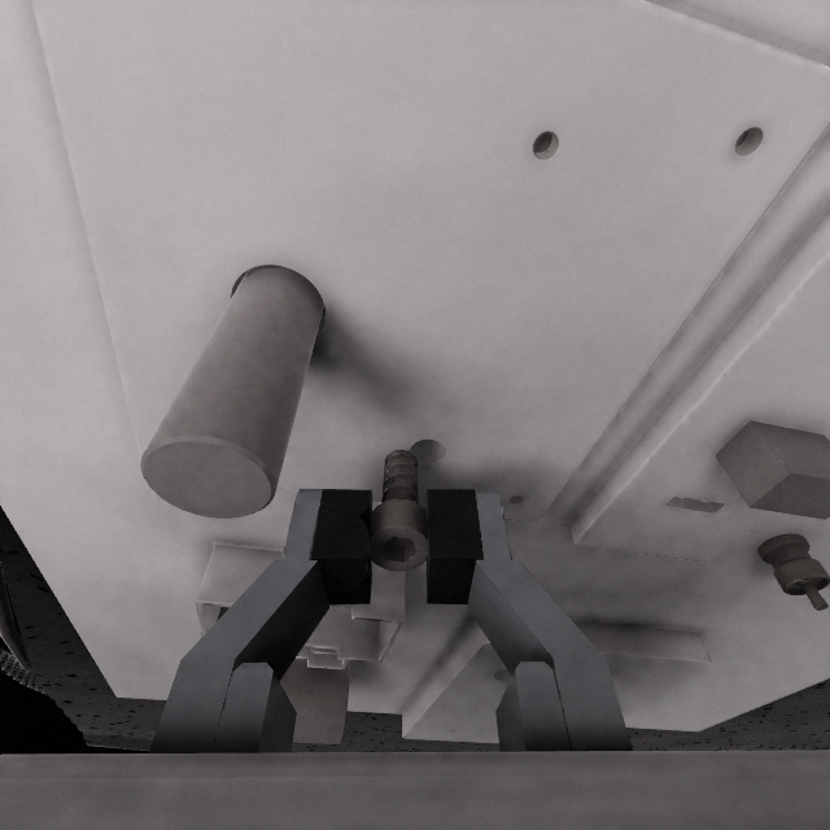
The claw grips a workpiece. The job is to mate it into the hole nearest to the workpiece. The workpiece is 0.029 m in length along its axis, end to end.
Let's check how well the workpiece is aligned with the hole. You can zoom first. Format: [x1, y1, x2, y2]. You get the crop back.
[310, 390, 510, 590]
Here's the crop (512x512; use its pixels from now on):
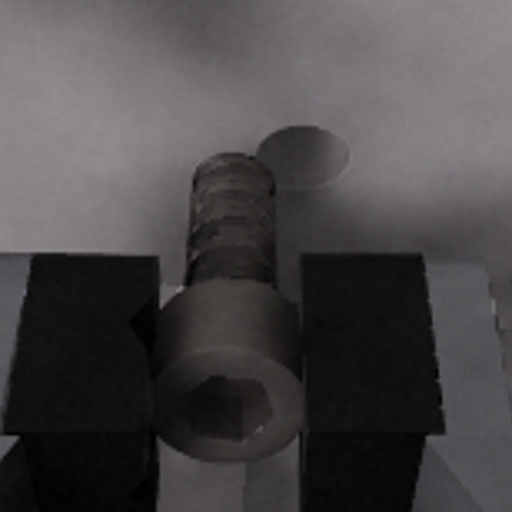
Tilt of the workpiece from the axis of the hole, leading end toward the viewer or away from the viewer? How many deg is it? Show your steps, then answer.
If it were straight, the workpiece would be seen about 49° from end-on
It's seen about 37° from end-on
Its tail end leans 49 - 37 = 12° toward the viewer, so its leading end points away from the viewer
Answer: Away, 12 deg
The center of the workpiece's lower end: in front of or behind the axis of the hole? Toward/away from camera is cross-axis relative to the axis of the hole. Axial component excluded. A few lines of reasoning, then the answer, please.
Leading end at [234, 184], hole at [302, 159]
Gap along the axis ≈ 1.6 mm
Pushed straight in, it lands at [234, 171]
Its miss has a component of 11.8 px away from the viewer
Scale that way ≈ 6.92 px/mm
Offset = 11.8 / 6.92 = 1.7 mm
Answer: Behind
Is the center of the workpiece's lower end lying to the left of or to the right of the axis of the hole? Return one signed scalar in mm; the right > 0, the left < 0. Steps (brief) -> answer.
Leading end at [234, 184], hole at [302, 159]
Gap along the axis ≈ 1.6 mm
Pushed straight in, it lands at [234, 171]
Its miss has a component of 68.5 px to the left
Scale that way ≈ 10.27 px/mm
Offset = 68.5 / 10.27 = 6.7 mm
Answer: -6.7
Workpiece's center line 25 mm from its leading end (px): [228, 376]
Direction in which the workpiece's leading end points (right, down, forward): [-0.01, -0.52, 0.86]
